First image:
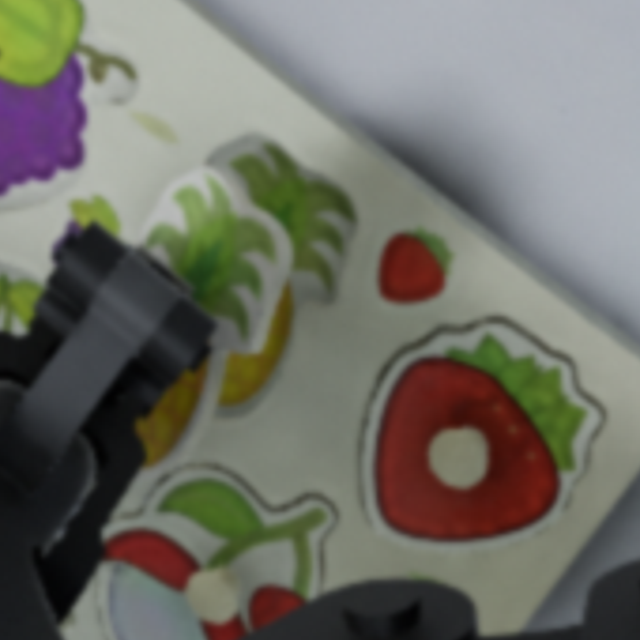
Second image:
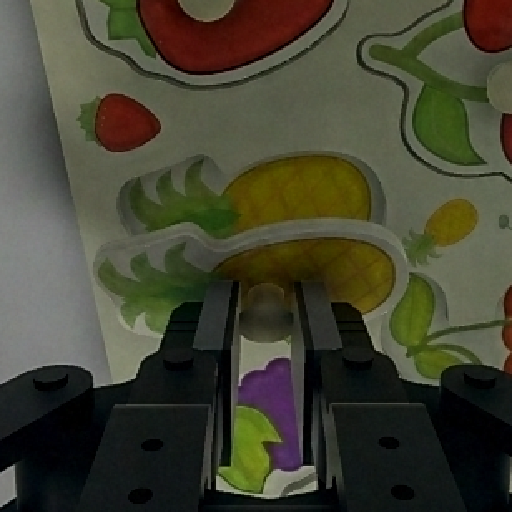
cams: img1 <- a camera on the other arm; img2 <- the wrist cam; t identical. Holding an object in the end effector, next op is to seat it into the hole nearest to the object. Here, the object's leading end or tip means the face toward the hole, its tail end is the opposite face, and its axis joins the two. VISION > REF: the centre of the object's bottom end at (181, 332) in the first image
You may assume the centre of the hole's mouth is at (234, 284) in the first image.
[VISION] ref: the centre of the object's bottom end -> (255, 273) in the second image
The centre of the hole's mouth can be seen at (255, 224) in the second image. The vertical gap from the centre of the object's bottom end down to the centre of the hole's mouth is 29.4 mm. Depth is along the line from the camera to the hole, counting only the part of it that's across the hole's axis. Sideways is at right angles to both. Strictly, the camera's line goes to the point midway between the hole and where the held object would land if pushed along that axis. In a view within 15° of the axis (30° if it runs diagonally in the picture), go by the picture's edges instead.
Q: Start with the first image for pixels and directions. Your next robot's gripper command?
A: Tilt the object's tail end 23 degrees down in the image and 5 degrees closer to the camera, pivoting on its leading end. Shift the object 1.8 mm up in the image and 0.8 mm farther from the camera. Then slide it straight in.
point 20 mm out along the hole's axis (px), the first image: (194, 312)
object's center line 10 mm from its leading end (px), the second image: (255, 311)
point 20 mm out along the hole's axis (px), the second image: (256, 261)
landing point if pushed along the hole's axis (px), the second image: (254, 217)
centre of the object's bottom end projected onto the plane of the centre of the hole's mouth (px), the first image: (241, 289)
